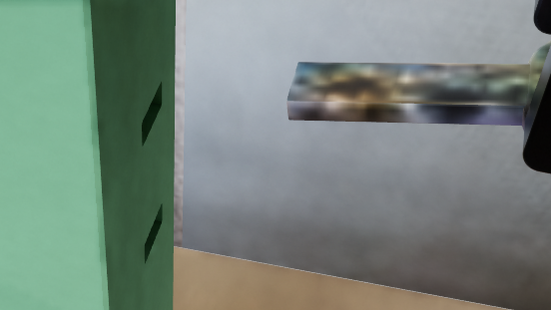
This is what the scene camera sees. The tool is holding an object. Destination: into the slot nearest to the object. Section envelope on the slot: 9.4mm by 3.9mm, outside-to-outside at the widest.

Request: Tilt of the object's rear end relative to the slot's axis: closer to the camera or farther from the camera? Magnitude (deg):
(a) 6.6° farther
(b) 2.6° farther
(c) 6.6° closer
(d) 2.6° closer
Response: c

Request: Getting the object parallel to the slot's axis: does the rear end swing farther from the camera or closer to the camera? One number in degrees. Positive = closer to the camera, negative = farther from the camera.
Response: -6.6

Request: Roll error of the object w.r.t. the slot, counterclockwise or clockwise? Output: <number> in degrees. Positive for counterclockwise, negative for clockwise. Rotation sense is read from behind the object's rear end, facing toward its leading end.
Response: 1.6

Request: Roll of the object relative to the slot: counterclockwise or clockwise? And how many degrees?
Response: counterclockwise, 1.6°

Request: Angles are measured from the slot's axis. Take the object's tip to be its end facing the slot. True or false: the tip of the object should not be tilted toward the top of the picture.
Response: False

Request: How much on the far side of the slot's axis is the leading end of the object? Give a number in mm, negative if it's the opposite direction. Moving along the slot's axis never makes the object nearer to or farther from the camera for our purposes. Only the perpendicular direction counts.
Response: 1.9

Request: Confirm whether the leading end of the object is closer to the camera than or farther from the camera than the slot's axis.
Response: farther

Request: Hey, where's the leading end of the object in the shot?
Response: (293, 90)

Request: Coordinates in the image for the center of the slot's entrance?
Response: (152, 113)

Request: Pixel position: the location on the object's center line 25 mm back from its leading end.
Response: (493, 94)

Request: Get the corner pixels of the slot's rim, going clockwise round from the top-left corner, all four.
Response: (161, 80), (161, 104), (142, 148), (141, 123)

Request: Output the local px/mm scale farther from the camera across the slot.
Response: 1.7

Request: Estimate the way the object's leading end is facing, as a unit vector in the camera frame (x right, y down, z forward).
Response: [-0.97, -0.08, 0.25]

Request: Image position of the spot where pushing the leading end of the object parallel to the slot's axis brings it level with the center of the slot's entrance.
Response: (162, 66)
